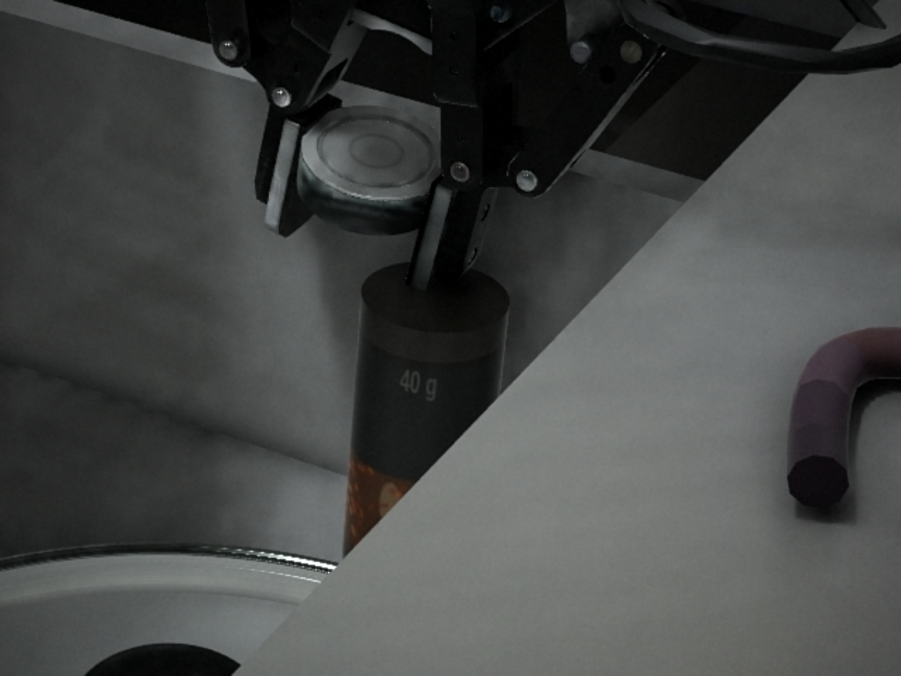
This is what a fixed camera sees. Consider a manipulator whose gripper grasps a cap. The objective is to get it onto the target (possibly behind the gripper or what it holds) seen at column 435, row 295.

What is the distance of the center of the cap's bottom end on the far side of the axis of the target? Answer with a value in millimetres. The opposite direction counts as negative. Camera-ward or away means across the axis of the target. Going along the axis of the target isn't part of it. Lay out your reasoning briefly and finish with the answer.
Leading end at (370, 187), target at (435, 295)
Gap along the axis ≈ 21.6 mm
Pushed straight on, it lands at (365, 258)
Its miss has a component of 31.4 px to the far side
Scale that way ≈ 1.73 px/mm
Offset = 31.4 / 1.73 = 18.2 mm
Final answer: +18.2

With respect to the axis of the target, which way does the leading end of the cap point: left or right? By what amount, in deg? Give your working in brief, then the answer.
Leading end at (370, 187)
10 mm back along its center line: (375, 158)
If it were straight, that would be at (373, 154)
The difference has a component of 2.1 px right
At about 3.72 px/mm, that's 2.1 / 3.72 = 0.6 mm
Its rear end leans asin(0.6 / 10) = 3° that way, so its leading end points left
Final answer: 3 degrees left

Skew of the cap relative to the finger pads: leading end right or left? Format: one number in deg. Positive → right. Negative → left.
+1

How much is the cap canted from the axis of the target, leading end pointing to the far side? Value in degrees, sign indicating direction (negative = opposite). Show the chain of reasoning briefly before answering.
Leading end at (370, 187)
10 mm back along its center line: (375, 158)
If it were straight, that would be at (373, 154)
The difference has a component of 3.4 px to the near side
At about 1.59 px/mm, that's 3.4 / 1.59 = 2.1 mm
Its rear end leans asin(2.1 / 10) = 12° that way, so its leading end points to the far side
Final answer: +12
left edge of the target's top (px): (360, 289)
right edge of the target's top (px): (510, 302)
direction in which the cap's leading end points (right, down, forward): [-0.14, 0.74, 0.66]
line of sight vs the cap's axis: 52 degrees
